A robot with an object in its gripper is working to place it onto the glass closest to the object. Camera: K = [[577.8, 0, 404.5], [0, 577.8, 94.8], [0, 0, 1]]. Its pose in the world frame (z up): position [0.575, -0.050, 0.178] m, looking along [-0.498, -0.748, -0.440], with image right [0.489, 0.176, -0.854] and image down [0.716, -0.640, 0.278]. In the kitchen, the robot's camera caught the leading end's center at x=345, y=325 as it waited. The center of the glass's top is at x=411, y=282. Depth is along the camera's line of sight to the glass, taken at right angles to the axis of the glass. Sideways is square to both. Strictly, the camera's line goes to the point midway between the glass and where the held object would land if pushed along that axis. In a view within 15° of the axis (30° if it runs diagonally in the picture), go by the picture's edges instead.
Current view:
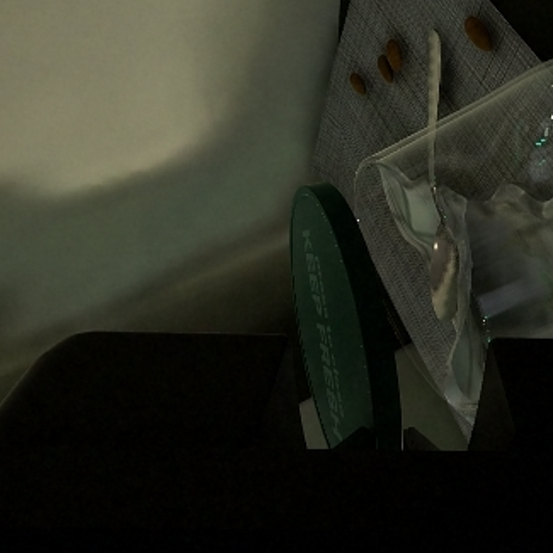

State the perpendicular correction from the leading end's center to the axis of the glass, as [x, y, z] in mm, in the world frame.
[5.6, 31.0, 0.0]
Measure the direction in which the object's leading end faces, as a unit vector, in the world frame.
[0.18, -0.06, -0.98]
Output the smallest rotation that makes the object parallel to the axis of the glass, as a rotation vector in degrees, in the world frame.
[3, 10, 0]
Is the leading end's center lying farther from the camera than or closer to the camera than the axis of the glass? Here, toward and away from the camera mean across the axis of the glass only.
Farther
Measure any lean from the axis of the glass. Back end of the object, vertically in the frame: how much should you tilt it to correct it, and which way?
11°, down
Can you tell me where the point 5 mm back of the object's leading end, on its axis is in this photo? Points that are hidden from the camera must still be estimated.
x=329, y=329
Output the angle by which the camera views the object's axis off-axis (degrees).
77°
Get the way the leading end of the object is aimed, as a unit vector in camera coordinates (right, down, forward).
[0.92, -0.11, 0.39]
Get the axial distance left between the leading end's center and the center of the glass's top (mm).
14 mm
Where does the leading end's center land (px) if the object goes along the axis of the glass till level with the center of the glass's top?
x=384, y=305
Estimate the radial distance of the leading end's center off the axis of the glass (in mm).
32 mm
